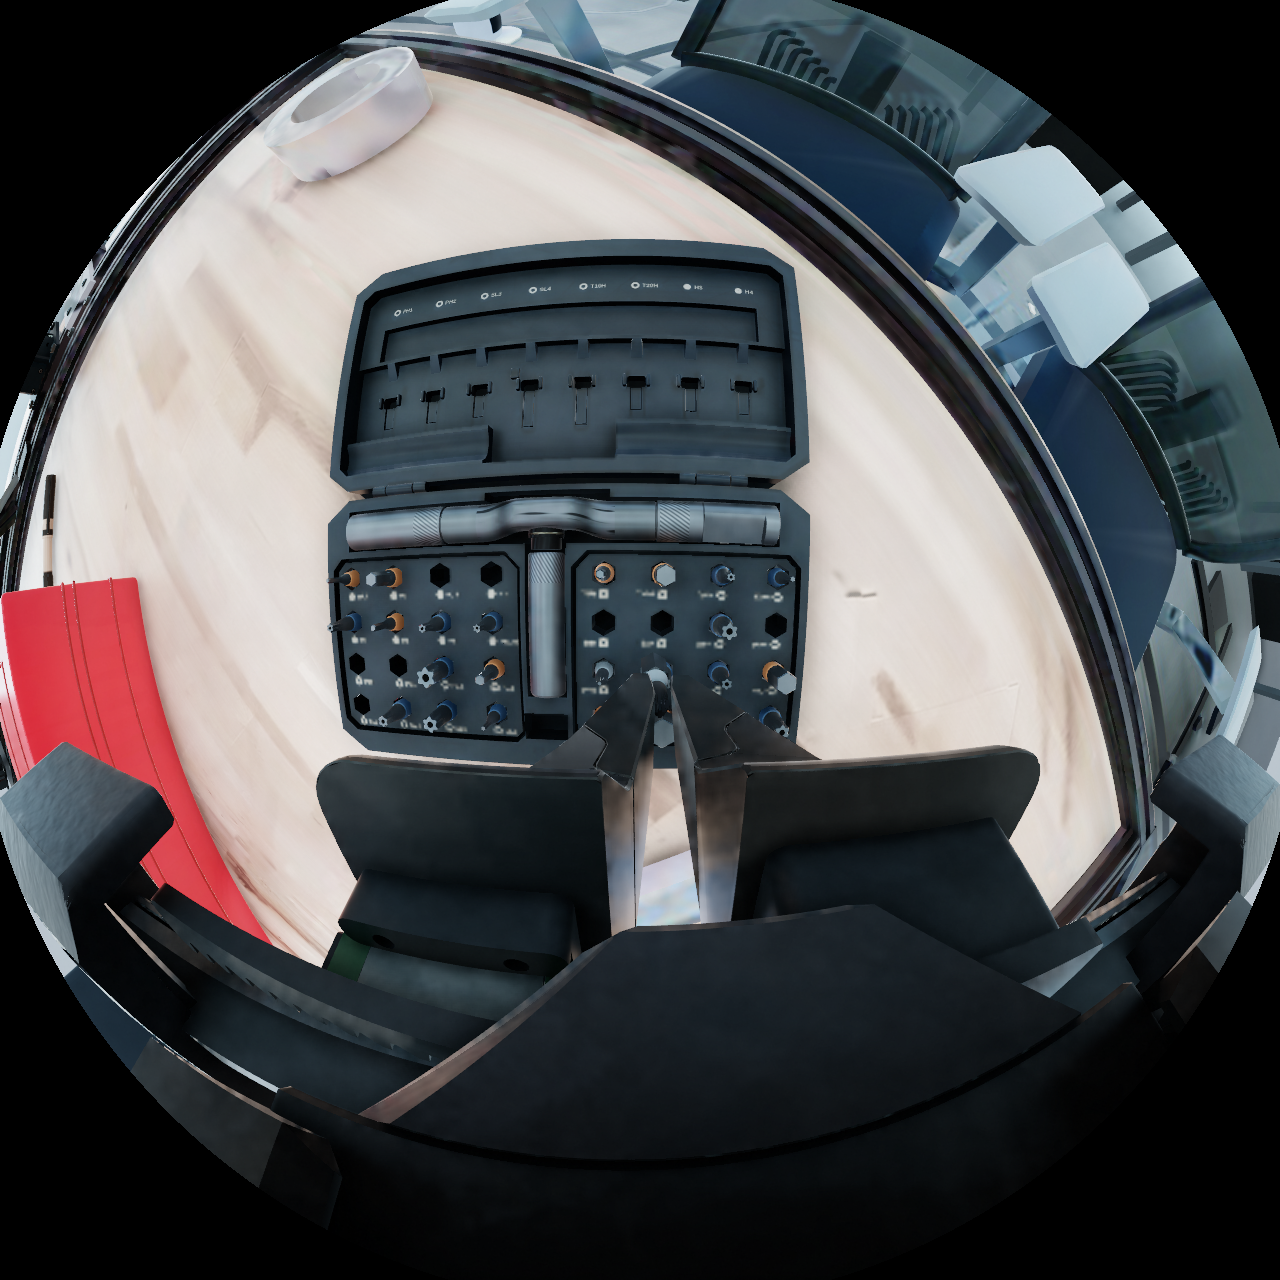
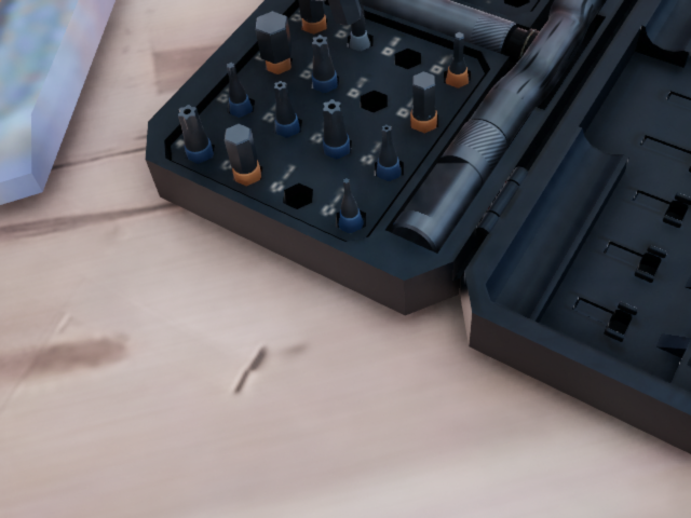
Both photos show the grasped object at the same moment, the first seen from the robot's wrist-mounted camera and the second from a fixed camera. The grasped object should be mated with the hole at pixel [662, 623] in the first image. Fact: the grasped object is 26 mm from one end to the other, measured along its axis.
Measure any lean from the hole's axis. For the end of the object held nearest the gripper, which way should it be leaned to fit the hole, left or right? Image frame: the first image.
left
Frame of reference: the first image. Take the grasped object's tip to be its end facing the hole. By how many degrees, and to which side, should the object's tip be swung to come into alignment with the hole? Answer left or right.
2 degrees, right
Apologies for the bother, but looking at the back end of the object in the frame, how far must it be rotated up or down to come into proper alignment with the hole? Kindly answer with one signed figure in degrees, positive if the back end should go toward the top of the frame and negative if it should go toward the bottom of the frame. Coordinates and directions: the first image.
+12°
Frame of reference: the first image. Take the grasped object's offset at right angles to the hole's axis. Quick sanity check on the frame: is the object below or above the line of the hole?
Below
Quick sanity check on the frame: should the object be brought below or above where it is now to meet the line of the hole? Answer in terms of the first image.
Above
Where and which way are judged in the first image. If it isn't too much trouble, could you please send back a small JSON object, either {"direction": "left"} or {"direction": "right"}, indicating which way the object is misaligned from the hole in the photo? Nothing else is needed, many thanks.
{"direction": "left"}
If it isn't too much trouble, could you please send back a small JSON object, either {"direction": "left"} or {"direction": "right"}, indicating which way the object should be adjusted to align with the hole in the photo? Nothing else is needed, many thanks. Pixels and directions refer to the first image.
{"direction": "right"}
